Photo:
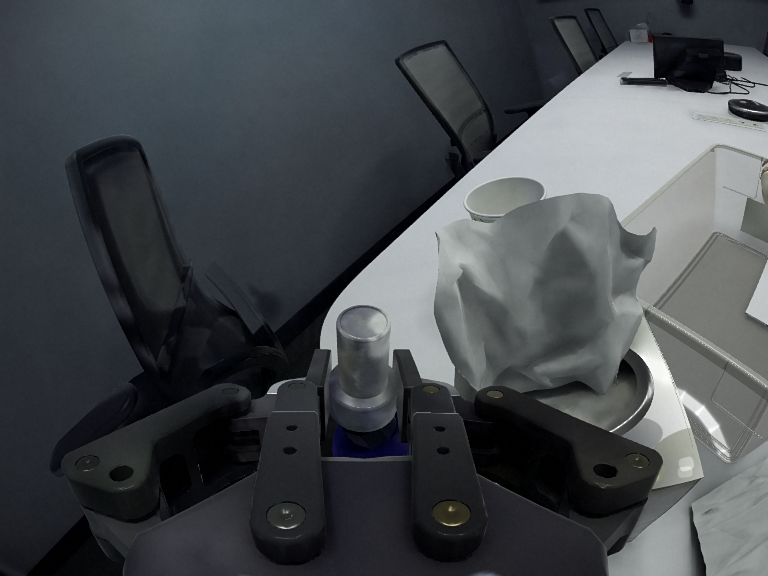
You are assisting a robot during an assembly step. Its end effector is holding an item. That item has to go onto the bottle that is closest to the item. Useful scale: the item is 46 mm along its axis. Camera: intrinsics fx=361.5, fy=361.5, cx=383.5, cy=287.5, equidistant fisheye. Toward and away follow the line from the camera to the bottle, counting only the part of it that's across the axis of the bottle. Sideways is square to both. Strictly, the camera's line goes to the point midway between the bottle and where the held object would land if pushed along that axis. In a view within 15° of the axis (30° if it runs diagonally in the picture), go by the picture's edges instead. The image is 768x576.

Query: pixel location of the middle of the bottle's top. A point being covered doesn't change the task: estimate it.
(362,413)
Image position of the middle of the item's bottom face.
(362,403)
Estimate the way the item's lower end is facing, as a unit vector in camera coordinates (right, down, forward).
[-0.05, 0.81, 0.59]
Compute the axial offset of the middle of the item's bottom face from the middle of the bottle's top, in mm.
6.0 mm
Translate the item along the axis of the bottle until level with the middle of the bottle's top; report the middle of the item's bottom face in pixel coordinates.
(368,411)
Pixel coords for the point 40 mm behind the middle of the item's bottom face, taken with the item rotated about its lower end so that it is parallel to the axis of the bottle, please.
(319,340)
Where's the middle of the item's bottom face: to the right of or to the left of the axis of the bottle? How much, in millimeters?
Right, 2.4 mm
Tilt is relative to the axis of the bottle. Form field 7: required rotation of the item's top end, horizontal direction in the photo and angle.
Left, 20°
